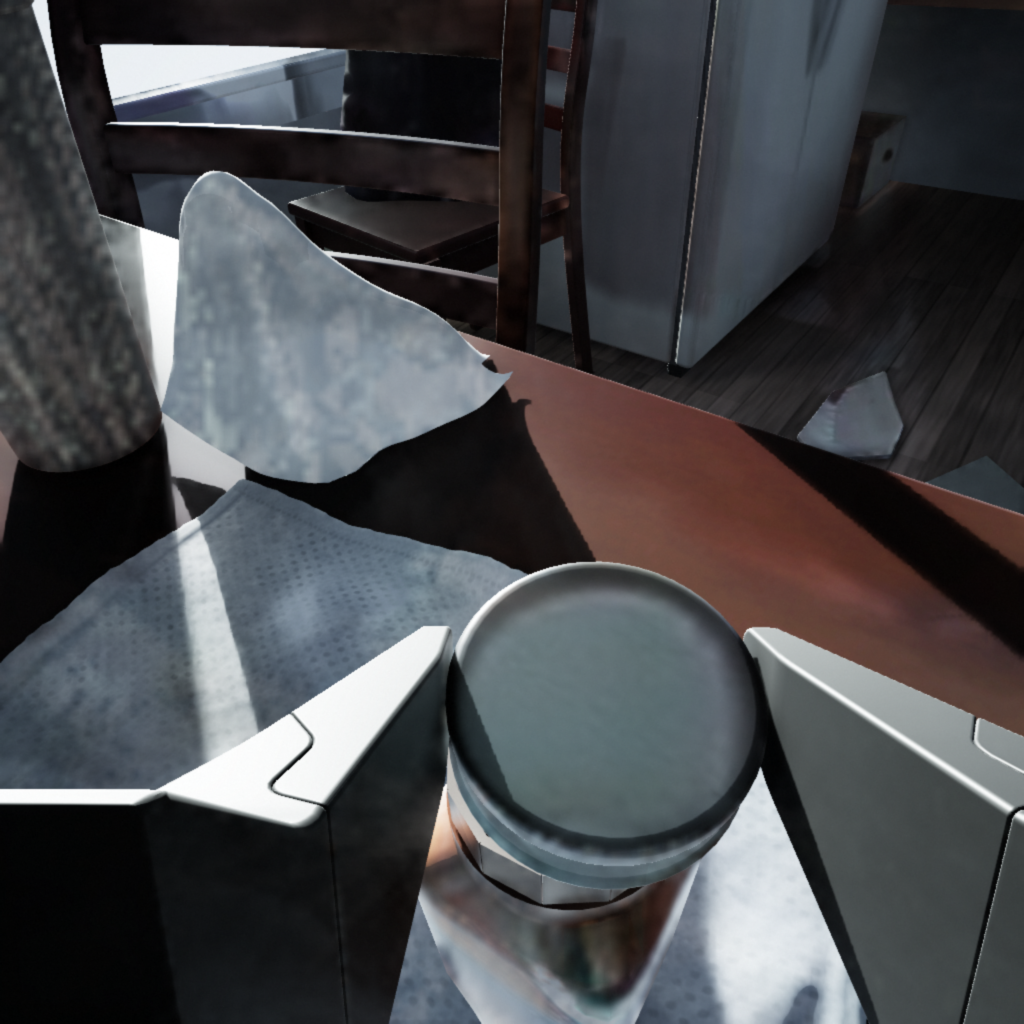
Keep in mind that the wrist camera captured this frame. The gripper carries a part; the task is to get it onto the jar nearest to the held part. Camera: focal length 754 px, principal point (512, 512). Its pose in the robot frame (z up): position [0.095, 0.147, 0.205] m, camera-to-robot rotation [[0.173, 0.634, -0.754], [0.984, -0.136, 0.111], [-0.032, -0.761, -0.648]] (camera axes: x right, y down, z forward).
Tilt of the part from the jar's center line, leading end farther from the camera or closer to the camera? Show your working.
If it were straight, the part would be seen about 34° from end-on
It's seen about 26° from end-on
Its rear end leans 34 - 26 = 8° closer to the camera, so its leading end points farther from the camera
Final answer: Farther
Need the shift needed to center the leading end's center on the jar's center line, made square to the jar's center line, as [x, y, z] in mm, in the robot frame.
[-1.0, -4.2, 0.0]
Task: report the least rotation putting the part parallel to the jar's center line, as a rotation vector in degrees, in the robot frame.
[0, -9, 0]
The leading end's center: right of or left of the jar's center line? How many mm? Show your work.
Leading end at (597, 729), jar at (565, 754)
Gap along the axis ≈ 6.6 mm
Pushed straight on, it lands at (595, 755)
Its miss has a component of 29.4 px right
Scale that way ≈ 6.8 px/mm
Offset = 29.4 / 6.8 = 4.3 mm
Final answer: Right, 4.3 mm
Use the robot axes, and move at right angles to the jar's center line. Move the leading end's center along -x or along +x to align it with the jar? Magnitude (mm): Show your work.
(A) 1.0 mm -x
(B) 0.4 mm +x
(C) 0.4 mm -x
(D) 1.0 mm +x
Move right ≈ -4.3 mm, along [0.28, 0.96, 0.00]
Move farther from the camera ≈ -0.2 mm, along [-0.96, 0.28, 0.00]
x: -4.3 × 0.28 + -0.2 × -0.96 = -1.0 mm
Final answer: A
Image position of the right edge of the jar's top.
(689, 764)
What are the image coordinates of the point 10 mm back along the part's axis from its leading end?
(603, 696)
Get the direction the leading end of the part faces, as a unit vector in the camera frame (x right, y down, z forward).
[0.00, 0.66, 0.75]
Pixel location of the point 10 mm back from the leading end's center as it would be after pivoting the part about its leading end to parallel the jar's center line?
(600, 686)
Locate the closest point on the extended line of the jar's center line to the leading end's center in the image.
(566, 728)
